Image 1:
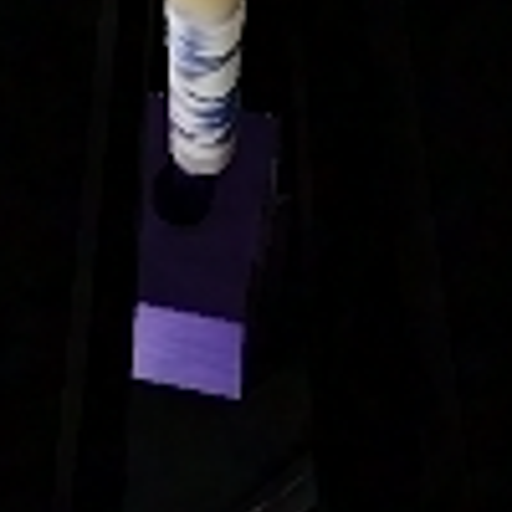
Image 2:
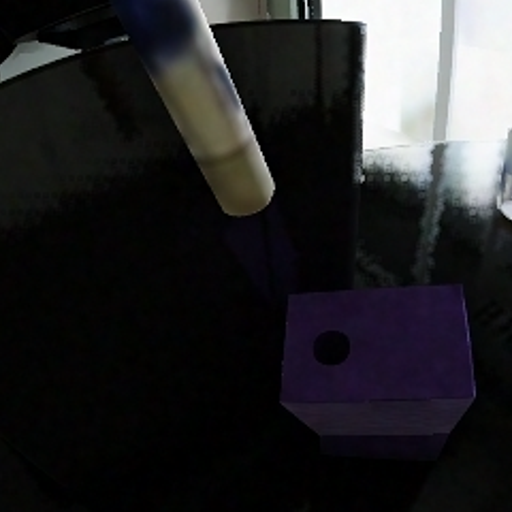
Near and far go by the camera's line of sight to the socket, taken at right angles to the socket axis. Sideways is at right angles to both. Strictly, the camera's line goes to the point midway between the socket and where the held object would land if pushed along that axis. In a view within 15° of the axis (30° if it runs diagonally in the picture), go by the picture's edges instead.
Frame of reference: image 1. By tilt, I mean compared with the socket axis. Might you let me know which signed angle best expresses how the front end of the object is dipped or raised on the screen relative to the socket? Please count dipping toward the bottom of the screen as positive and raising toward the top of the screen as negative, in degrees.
-4.9°

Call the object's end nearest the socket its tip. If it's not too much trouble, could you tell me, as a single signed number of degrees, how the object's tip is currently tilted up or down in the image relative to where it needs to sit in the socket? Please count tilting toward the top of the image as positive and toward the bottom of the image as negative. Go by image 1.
+4.9°

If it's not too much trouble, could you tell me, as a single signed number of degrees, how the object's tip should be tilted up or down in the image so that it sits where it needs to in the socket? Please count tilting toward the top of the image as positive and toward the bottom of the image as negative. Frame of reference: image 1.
-4.9°

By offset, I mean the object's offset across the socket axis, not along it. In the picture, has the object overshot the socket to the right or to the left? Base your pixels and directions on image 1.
It has overshot to the right.

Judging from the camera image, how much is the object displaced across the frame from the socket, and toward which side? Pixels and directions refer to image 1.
3 mm toward the right

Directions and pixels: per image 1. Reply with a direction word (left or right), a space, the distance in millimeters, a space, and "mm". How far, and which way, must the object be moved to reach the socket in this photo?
left 3 mm

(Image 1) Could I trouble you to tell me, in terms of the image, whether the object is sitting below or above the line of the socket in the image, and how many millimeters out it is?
Below, 5 mm

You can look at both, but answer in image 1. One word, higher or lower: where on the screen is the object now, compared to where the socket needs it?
lower
